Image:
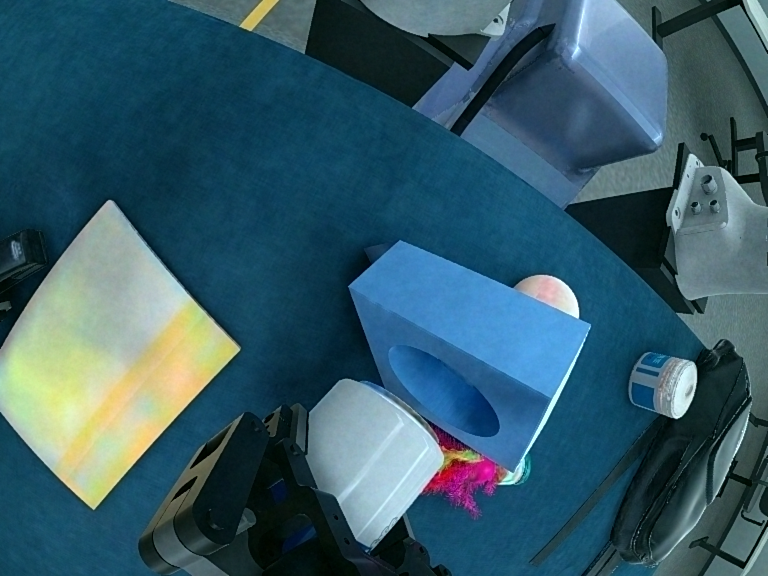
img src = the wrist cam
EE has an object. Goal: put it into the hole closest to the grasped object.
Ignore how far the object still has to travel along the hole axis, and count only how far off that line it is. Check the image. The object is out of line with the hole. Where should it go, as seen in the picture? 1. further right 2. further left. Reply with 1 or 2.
1
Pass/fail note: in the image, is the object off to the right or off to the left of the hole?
Off to the left
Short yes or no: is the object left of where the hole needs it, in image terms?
Yes
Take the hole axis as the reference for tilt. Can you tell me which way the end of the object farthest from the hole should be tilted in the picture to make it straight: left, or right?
Left
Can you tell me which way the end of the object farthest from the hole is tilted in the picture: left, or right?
Right
